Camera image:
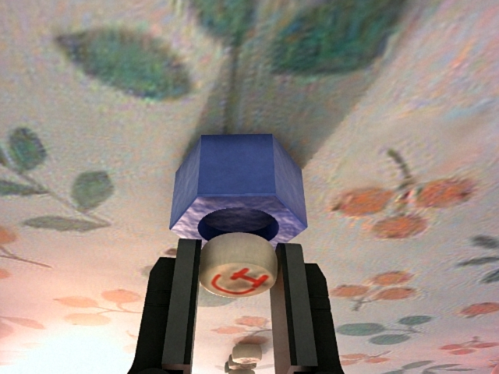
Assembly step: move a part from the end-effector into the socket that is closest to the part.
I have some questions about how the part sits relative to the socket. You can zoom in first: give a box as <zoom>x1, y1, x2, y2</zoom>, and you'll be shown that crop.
<zoom>170, 170, 310, 310</zoom>
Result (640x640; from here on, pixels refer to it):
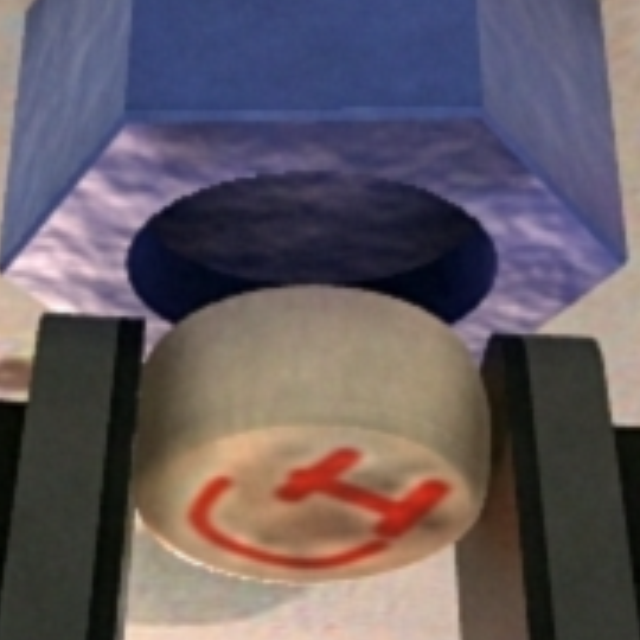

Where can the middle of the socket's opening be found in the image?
[312, 271]

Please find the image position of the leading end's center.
[309, 376]

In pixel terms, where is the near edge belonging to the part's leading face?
[309, 276]

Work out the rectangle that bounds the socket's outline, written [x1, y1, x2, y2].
[126, 171, 498, 356]

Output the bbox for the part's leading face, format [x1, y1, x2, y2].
[139, 277, 479, 463]

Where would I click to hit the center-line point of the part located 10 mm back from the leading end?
[310, 507]

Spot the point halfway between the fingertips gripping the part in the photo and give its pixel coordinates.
[308, 483]

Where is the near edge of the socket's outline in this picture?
[313, 171]

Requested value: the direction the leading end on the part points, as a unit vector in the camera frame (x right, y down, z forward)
[-0.03, -0.75, 0.67]

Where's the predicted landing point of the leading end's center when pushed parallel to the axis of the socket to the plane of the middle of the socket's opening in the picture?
[310, 303]

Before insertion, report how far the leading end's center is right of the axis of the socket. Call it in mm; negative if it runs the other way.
-0.2

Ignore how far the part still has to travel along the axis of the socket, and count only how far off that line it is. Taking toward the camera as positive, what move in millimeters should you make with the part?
4.5 mm

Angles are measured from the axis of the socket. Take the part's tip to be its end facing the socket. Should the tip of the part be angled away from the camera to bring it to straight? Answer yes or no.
no

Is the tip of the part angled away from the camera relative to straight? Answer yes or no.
yes
